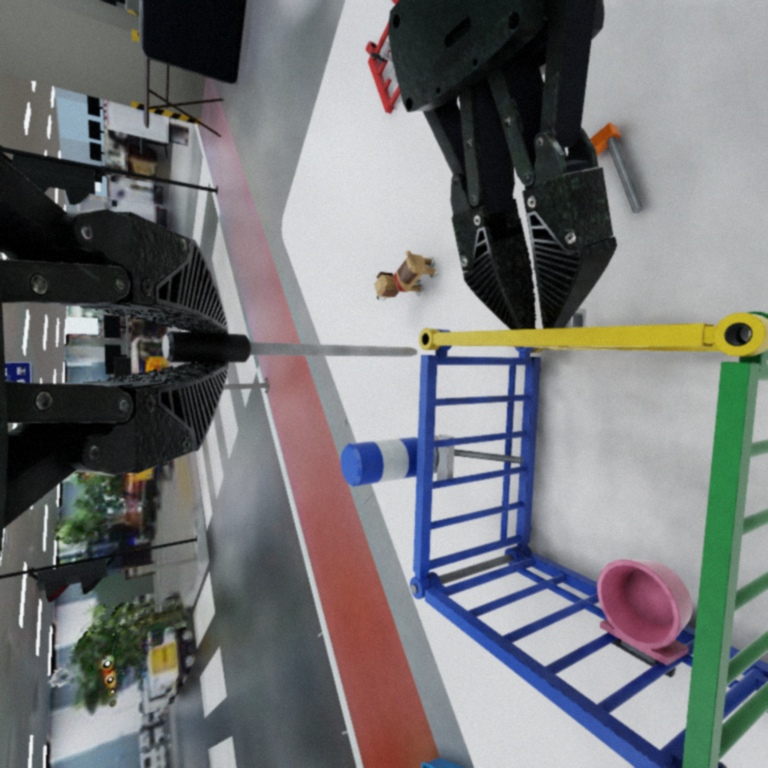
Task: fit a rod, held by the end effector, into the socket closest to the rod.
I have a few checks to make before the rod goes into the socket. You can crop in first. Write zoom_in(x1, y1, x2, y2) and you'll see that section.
zoom_in(360, 310, 460, 410)
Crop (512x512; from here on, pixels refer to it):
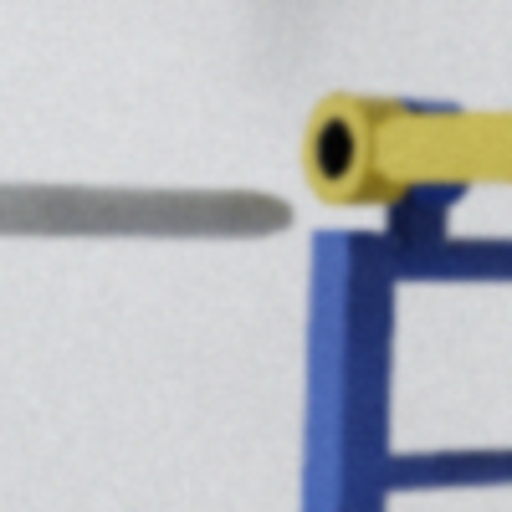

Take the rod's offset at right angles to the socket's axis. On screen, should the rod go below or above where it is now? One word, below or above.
above

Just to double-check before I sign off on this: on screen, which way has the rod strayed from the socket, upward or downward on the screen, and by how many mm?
Downward, 8 mm

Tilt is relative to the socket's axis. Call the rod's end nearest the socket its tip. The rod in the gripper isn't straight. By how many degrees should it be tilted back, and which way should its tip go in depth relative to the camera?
9°, tip toward the camera

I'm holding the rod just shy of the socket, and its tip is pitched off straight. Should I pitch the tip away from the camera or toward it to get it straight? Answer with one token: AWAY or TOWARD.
TOWARD

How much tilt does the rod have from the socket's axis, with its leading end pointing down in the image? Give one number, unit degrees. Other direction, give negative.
0

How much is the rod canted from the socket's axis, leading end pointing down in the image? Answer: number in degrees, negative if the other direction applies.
0

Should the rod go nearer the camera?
No

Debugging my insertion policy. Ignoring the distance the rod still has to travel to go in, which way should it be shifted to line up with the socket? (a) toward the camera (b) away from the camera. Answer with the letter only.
b

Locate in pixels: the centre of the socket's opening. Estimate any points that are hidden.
(334, 149)

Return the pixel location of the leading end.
(284, 215)

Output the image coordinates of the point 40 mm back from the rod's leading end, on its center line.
(26, 210)

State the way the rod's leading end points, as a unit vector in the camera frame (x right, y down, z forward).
[0.76, -0.03, 0.65]

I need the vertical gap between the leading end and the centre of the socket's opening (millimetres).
8 mm

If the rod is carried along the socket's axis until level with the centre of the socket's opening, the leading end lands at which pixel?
(339, 216)

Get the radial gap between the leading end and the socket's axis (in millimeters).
9 mm
